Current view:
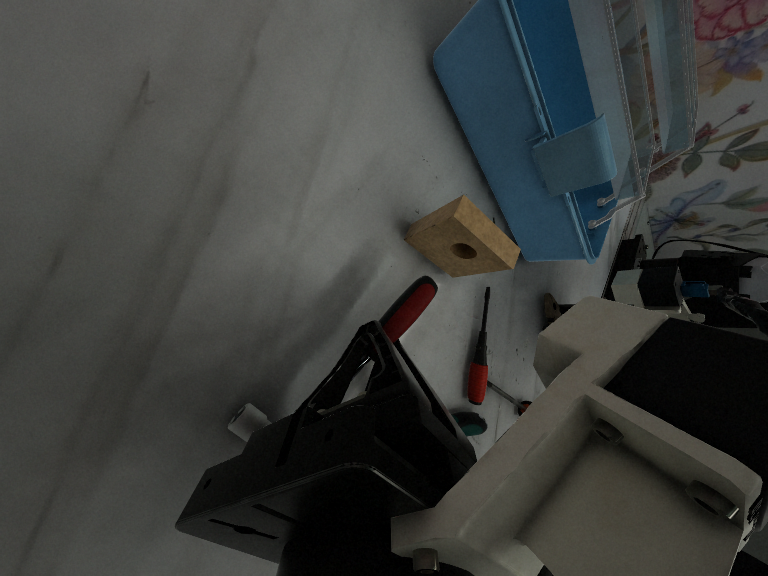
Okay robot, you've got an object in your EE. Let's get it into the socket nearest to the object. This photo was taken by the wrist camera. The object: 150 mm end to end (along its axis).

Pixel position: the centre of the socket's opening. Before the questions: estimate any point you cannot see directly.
(463, 251)

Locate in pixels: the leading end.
(431, 280)

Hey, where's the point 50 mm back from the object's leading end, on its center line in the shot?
(384, 332)

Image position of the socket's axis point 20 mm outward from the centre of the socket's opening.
(453, 273)

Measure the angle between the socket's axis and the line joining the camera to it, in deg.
59.1°

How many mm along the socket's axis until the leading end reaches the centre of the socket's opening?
33.6 mm

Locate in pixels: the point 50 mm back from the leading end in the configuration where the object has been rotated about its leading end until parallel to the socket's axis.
(402, 345)

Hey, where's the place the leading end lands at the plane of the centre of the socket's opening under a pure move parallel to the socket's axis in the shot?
(449, 242)

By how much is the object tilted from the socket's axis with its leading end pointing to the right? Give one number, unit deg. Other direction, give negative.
+16.5

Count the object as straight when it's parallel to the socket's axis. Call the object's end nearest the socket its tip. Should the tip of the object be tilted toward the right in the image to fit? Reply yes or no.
no

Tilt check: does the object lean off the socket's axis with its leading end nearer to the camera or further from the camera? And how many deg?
Further, 2.3°

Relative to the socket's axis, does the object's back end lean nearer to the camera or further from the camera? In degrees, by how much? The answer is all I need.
Nearer, 2.3°

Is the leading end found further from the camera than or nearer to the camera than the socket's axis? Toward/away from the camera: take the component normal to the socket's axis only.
Nearer

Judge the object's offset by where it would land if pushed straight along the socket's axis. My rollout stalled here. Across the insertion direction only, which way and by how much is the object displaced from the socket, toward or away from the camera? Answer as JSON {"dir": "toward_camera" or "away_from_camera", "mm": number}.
{"dir": "toward_camera", "mm": 4.6}
